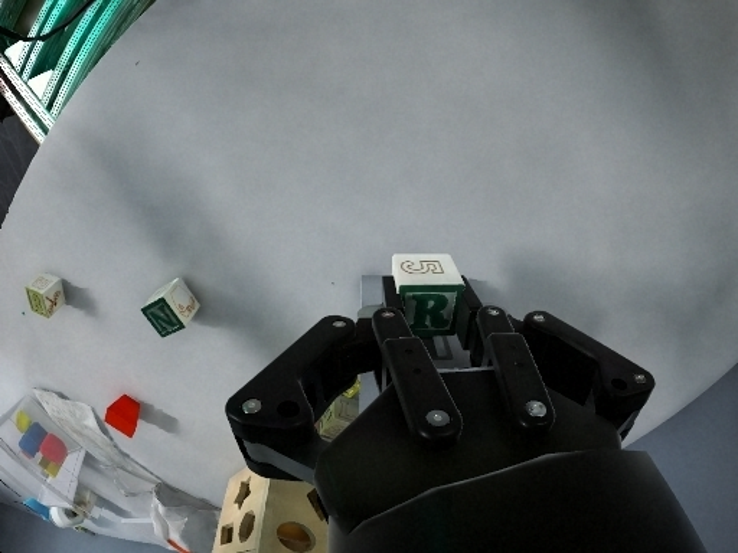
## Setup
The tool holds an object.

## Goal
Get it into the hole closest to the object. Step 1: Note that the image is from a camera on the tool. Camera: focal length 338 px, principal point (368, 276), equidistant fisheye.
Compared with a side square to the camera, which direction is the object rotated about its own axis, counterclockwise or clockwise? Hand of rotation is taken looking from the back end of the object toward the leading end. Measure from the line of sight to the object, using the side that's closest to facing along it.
counterclockwise
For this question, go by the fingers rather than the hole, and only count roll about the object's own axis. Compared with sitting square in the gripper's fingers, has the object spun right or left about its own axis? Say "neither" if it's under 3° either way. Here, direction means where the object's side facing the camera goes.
neither
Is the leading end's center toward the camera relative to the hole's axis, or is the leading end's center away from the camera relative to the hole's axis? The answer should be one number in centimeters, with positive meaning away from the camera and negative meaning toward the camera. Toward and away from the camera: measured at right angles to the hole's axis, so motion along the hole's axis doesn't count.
+0.17
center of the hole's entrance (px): (413, 337)
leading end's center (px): (421, 318)
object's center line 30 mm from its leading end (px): (426, 268)
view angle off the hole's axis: 52°
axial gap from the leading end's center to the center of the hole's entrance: 1.16 cm
